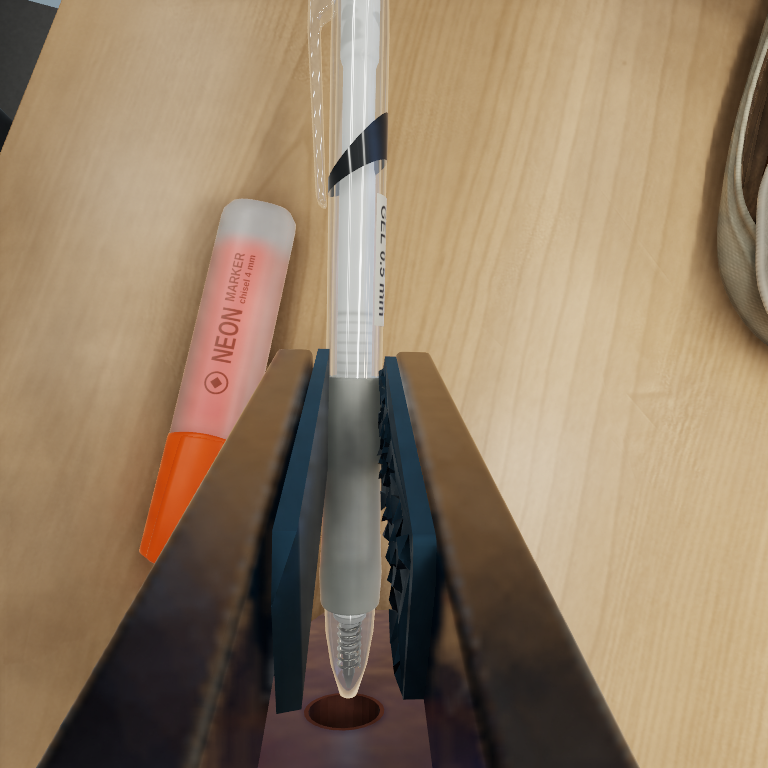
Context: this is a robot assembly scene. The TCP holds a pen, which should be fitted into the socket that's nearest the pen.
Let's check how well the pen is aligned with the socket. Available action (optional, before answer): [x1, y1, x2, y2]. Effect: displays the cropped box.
[230, 448, 550, 768]
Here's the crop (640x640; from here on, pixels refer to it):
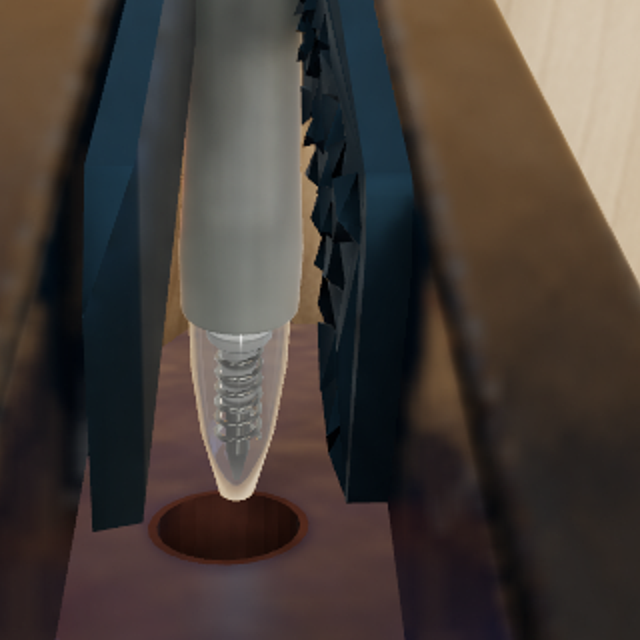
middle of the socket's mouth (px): x=228, y=524
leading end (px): x=236, y=489
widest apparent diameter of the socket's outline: 143 px
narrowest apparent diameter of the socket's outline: 67 px
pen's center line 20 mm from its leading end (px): x=239, y=281
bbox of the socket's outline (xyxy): [156, 492, 300, 560]
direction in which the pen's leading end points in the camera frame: [-0.02, 1.00, 0.07]
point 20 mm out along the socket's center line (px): x=231, y=294
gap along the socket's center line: 2.1 mm
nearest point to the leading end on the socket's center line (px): x=229, y=499
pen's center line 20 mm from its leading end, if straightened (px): x=239, y=265
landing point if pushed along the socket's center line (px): x=236, y=513
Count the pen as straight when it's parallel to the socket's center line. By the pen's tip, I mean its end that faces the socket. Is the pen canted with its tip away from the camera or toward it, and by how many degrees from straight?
Tip away from the camera, 12.2°
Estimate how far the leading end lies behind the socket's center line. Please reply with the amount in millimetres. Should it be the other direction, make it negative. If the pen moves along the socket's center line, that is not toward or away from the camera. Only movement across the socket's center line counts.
2.1
